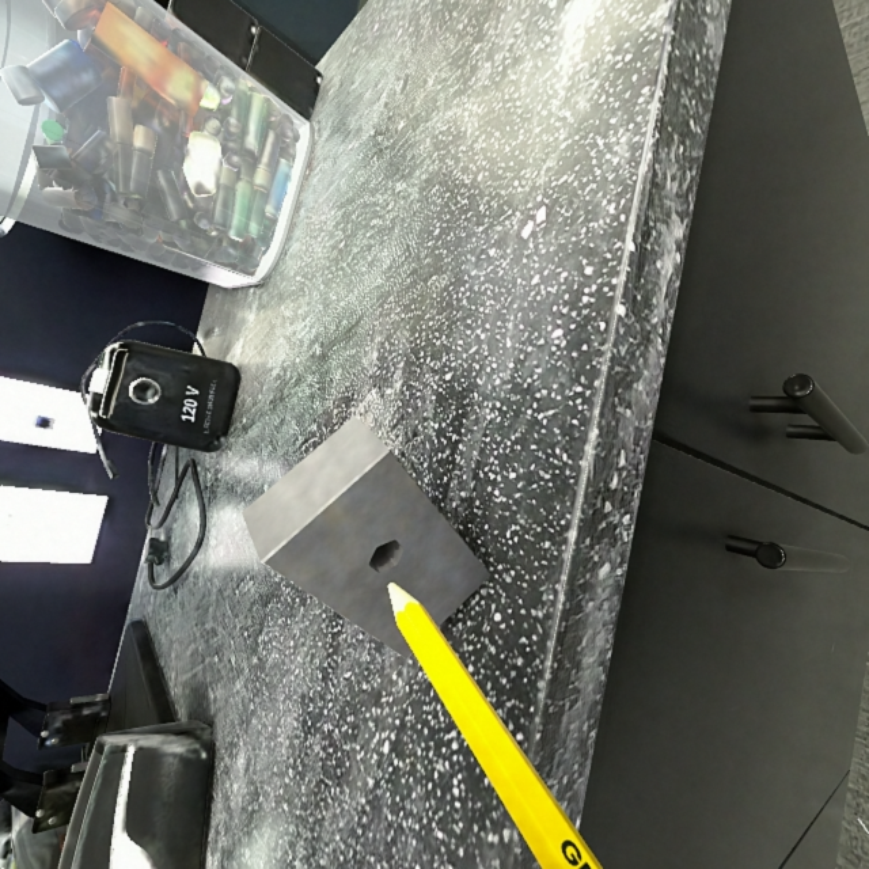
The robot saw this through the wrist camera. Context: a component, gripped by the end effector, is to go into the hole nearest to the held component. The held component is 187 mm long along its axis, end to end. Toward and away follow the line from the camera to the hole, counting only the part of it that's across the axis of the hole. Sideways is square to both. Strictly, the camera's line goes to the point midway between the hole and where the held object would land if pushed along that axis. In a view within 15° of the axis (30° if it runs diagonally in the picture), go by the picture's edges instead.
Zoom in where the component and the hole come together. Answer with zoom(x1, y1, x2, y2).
zoom(280, 490, 480, 690)
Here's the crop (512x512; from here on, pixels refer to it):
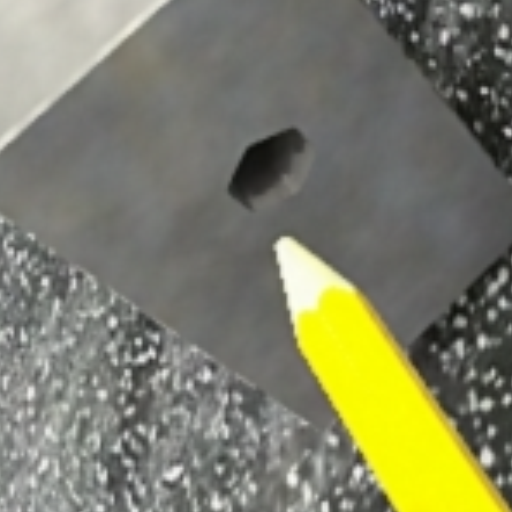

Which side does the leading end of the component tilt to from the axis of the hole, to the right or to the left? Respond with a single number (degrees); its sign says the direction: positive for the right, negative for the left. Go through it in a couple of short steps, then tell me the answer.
Leading end at (282, 241)
30 mm back along its center line: (442, 492)
If it were straight, that would be at (451, 488)
The difference has a component of 10.1 px to the left
At about 13.12 px/mm, that's 10.1 / 13.12 = 0.8 mm
Its rear end leans asin(0.8 / 30) = 2° that way, so its leading end points to the right
So: 2

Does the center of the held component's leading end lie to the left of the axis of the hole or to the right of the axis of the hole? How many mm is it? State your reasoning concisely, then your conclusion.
Leading end at (282, 241), hole at (273, 170)
Gap along the axis ≈ 10.7 mm
Pushed straight in, it lands at (237, 175)
Its miss has a component of 32.7 px to the left
Scale that way ≈ 9.67 px/mm
Offset = 32.7 / 9.67 = 3.4 mm
So: 3.4 mm left

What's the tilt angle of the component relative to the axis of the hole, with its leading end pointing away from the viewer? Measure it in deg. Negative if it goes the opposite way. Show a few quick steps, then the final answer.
Leading end at (282, 241)
30 mm back along its center line: (442, 492)
If it were straight, that would be at (451, 488)
The difference has a component of 2.5 px toward the viewer
At about 6.17 px/mm, that's 2.5 / 6.17 = 0.4 mm
Its rear end leans asin(0.4 / 30) = 1° that way, so its leading end points away from the viewer
So: 1

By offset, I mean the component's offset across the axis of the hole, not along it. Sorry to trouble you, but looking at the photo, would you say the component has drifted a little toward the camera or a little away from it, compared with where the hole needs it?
toward

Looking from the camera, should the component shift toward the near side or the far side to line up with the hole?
Far side
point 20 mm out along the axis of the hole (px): (366, 298)
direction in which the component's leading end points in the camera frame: [-0.50, -0.41, 0.76]
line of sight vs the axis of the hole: 48°
